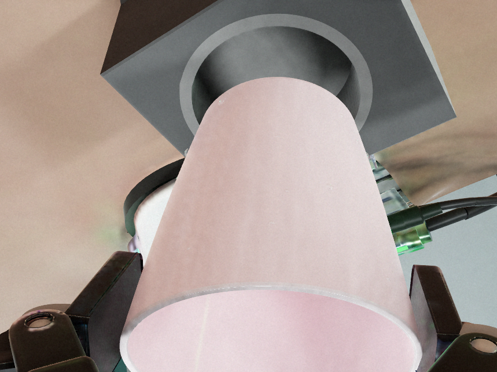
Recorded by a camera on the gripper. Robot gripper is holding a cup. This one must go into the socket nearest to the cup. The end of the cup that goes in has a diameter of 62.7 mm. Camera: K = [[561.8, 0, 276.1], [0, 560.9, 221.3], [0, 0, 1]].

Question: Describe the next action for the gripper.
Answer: Tilt the cup's back end 3° to the right, pivoting on its leading end. Shift the cup 4.4 mm further from the camera. Then slide it straight in.
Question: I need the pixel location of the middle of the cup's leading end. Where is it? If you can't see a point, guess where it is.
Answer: (278, 137)
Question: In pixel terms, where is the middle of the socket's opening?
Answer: (276, 103)
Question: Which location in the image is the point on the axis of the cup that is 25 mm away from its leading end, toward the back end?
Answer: (276, 191)
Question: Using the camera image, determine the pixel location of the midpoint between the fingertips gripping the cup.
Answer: (279, 279)
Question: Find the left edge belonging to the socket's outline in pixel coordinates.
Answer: (191, 106)
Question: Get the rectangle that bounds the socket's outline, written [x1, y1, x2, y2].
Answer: [191, 26, 360, 163]
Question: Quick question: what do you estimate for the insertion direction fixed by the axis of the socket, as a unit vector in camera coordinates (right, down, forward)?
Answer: [-0.03, -0.76, 0.65]
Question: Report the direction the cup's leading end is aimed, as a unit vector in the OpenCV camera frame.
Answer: [0.03, -0.78, 0.62]
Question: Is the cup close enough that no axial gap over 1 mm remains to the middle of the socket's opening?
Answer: No
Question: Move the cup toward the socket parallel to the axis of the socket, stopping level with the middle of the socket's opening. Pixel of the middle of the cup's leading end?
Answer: (276, 93)
